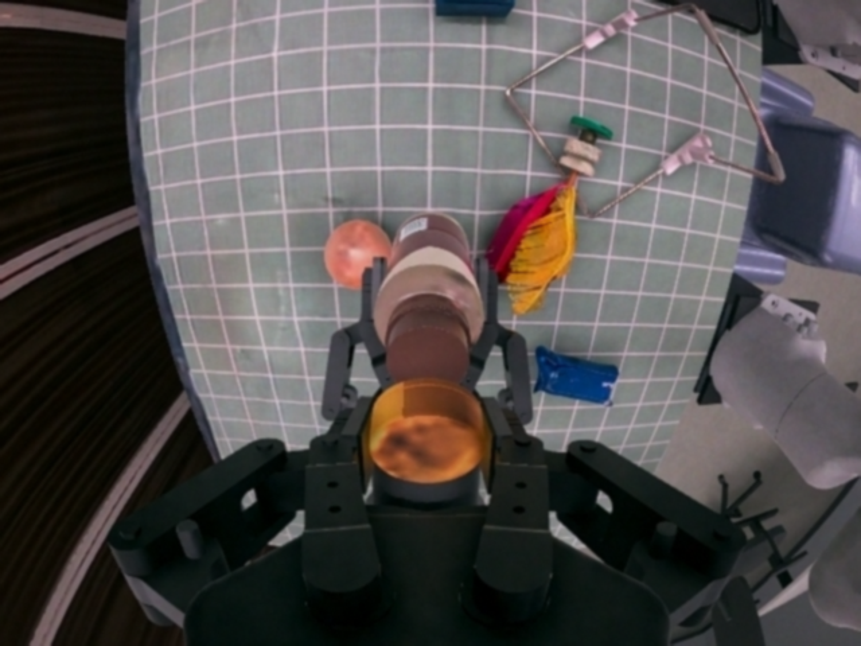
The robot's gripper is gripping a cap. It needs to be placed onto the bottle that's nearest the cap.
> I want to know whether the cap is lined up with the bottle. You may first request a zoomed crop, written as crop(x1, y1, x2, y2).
crop(320, 290, 530, 500)
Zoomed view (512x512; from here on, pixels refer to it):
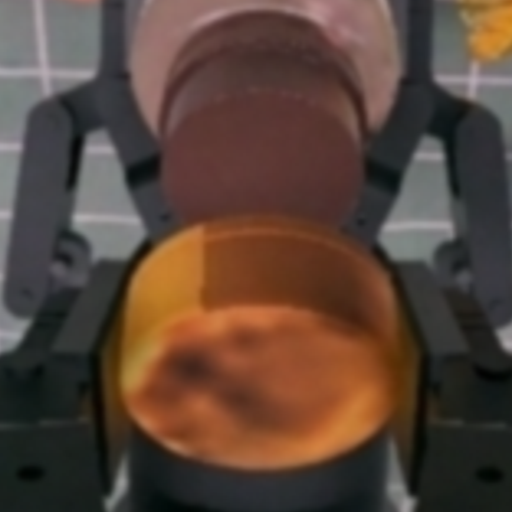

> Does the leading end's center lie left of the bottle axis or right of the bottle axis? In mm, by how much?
Right, 0.2 mm

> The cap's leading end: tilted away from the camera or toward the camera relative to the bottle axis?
Toward

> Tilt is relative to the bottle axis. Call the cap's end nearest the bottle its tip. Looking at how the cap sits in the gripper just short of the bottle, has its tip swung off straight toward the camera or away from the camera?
Its tip has swung 7° toward the camera.

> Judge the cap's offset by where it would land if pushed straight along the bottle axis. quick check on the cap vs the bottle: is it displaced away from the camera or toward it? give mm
away from the camera, 5.7 mm

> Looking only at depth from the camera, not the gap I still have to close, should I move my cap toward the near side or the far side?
Toward the near side.
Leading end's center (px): (261, 311)
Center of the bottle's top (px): (261, 178)
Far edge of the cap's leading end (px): (260, 391)
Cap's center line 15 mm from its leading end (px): (261, 391)
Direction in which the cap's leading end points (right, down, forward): [-0.01, -0.56, 0.83]
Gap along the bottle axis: 27.7 mm
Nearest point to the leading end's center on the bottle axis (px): (260, 282)
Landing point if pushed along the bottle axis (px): (262, 206)
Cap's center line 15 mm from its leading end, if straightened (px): (260, 382)
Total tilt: 7°
